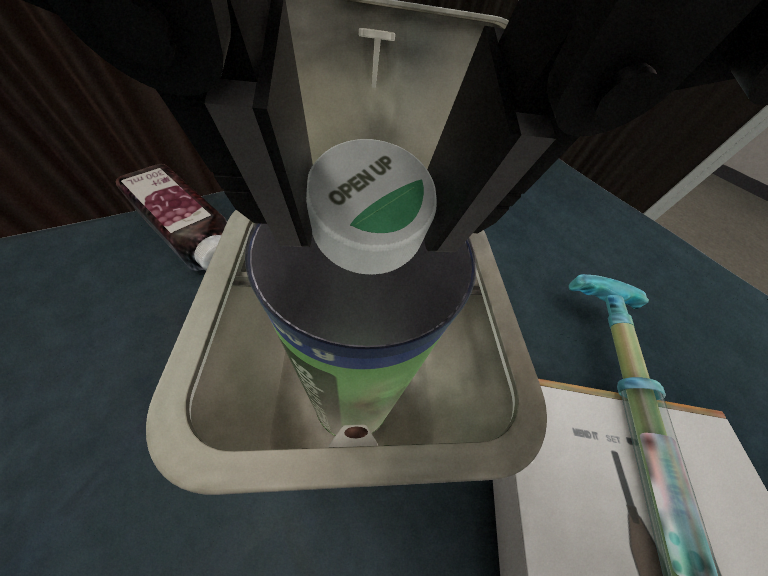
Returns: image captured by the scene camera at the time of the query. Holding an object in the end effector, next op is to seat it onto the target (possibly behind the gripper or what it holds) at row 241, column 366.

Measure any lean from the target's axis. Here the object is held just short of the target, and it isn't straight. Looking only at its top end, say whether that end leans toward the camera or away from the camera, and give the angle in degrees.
Toward the camera, 16°

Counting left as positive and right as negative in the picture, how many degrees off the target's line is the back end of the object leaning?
-2°
